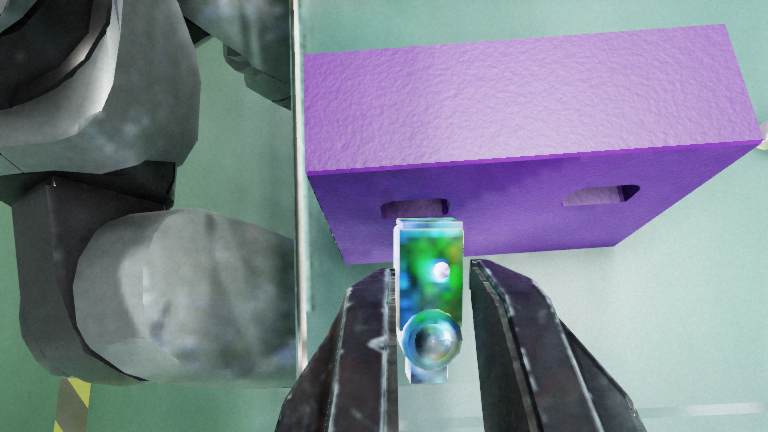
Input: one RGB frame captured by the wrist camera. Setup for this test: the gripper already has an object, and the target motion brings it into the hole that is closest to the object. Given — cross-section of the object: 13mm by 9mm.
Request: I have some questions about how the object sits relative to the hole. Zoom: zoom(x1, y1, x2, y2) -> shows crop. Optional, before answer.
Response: zoom(290, 130, 590, 430)
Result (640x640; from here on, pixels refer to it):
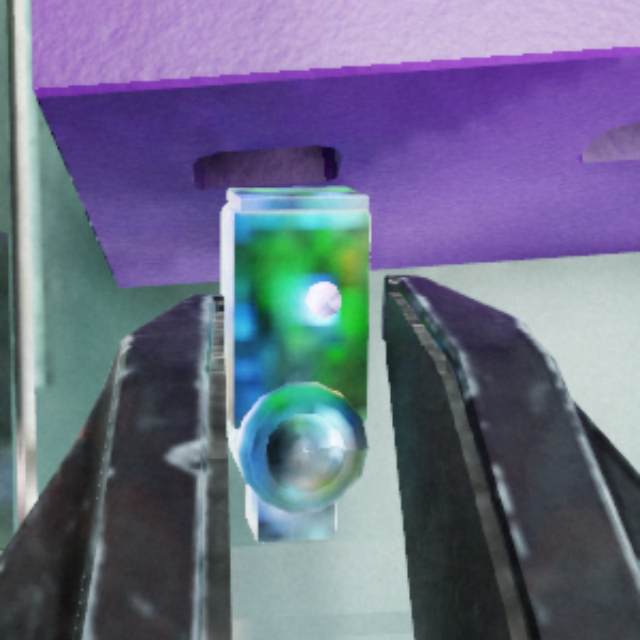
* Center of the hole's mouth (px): [266, 167]
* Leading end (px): [296, 191]
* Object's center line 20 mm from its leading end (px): [294, 404]
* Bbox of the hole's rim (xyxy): [191, 146, 341, 188]
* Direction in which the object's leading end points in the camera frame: [0.00, -1.00, -0.10]
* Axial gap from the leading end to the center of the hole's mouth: 4.0 mm
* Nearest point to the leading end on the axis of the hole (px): [269, 207]
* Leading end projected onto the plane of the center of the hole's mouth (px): [292, 150]
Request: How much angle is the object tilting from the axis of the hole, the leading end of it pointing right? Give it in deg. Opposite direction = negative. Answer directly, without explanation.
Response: 5
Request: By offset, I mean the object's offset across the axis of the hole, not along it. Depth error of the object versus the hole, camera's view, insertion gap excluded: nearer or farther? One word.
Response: nearer
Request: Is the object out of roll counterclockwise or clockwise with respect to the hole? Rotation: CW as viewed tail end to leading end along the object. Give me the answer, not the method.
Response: Clockwise
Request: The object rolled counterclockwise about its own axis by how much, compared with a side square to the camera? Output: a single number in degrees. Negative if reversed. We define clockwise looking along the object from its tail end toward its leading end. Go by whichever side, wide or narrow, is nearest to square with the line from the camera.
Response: -12
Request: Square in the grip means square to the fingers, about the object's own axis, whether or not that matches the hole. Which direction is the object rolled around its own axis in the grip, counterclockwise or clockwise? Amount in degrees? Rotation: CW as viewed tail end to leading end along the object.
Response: 8° clockwise
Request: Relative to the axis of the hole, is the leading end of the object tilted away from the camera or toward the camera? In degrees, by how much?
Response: 24° toward
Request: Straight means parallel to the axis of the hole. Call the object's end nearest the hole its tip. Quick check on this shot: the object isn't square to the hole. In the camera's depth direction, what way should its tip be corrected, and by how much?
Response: Away from the camera, 24°
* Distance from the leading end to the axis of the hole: 4.8 mm
